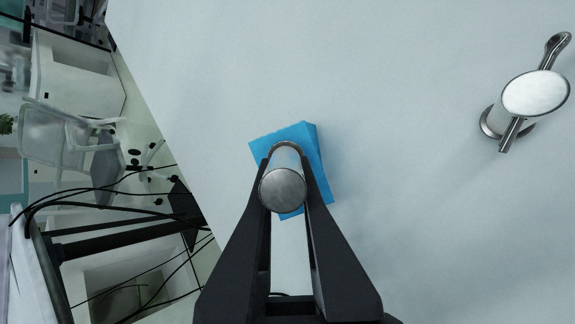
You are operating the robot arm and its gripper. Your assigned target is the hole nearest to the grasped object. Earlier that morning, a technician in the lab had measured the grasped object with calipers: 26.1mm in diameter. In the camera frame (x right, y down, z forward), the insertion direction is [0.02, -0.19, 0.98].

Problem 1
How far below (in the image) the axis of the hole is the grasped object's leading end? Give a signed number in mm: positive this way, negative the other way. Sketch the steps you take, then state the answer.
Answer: Leading end at (285, 159), hole at (285, 159)
Gap along the axis ≈ 11.3 mm
Pushed straight in, it lands at (286, 156)
Its miss has a component of 2.5 px up in the image
Scale that way ≈ 1.34 px/mm
Offset = 2.5 / 1.34 = 1.9 mm
Answer: -1.9
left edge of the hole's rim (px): (266, 159)
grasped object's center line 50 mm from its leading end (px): (283, 180)
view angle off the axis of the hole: 10°
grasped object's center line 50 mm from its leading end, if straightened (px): (283, 178)
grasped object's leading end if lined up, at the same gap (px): (285, 161)
